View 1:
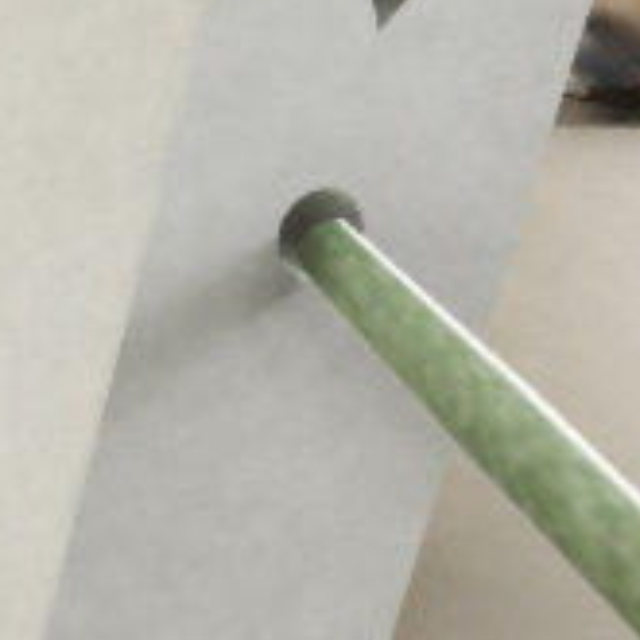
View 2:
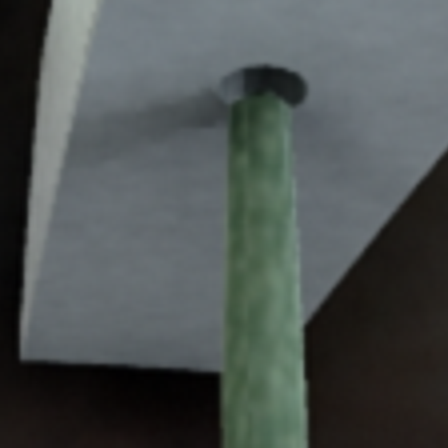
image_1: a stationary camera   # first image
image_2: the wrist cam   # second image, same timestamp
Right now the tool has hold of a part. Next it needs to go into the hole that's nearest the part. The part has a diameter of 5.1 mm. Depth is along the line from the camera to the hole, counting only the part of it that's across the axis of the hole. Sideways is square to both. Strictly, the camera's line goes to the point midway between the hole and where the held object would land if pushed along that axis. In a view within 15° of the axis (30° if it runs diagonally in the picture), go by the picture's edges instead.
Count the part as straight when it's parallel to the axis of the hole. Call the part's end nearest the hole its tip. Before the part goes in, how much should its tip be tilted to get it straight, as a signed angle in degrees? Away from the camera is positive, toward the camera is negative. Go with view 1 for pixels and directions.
+6.7°
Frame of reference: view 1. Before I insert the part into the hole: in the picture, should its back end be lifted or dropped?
Lifted
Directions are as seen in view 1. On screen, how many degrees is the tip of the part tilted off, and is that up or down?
6.7°, up
